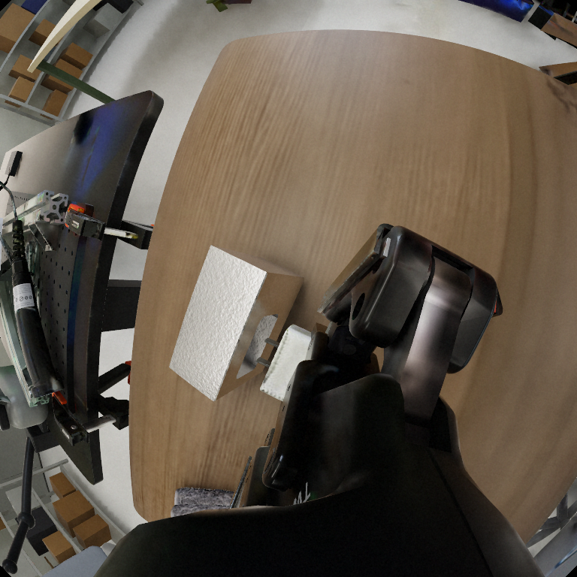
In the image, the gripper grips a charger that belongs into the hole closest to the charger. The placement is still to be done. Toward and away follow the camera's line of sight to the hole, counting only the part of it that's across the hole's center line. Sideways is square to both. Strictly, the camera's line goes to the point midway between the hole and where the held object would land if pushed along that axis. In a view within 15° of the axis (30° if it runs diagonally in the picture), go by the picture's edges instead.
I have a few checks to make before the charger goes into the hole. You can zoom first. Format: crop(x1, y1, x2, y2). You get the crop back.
crop(210, 280, 330, 400)
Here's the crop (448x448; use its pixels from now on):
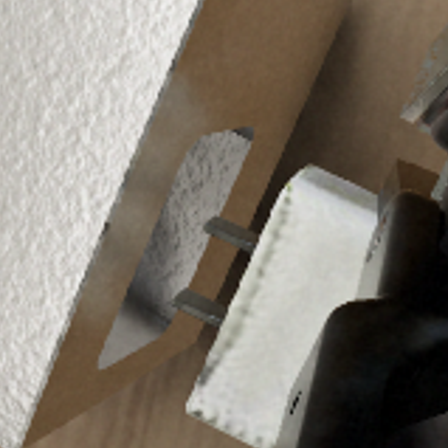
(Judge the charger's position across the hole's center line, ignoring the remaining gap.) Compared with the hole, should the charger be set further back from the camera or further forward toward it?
Further back
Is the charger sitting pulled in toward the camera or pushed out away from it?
Pulled in toward the camera, 10 mm.
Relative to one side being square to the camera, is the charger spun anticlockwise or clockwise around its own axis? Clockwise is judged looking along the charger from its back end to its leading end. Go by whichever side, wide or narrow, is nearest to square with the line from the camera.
anticlockwise
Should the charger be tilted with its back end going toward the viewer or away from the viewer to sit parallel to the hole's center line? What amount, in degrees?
8° toward
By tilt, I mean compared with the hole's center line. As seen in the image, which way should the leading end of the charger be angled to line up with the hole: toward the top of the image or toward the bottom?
top
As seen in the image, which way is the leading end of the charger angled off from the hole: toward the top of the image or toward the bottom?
bottom
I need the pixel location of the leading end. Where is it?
[192, 259]
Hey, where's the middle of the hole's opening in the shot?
[178, 246]
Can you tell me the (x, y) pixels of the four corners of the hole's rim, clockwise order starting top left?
[192, 138], [261, 122], [167, 332], [90, 376]
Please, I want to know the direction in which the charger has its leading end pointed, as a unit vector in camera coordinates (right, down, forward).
[-0.90, -0.40, 0.16]
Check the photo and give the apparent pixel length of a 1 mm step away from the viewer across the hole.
1.9
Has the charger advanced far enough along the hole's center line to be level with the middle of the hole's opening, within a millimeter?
no
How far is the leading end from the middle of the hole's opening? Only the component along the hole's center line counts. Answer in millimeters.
6 mm
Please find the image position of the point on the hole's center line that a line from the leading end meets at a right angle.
[209, 265]
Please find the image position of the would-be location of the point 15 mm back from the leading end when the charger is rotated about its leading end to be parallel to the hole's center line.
[279, 309]
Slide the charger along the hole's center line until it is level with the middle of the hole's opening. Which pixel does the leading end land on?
[159, 239]
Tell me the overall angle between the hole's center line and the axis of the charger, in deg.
9
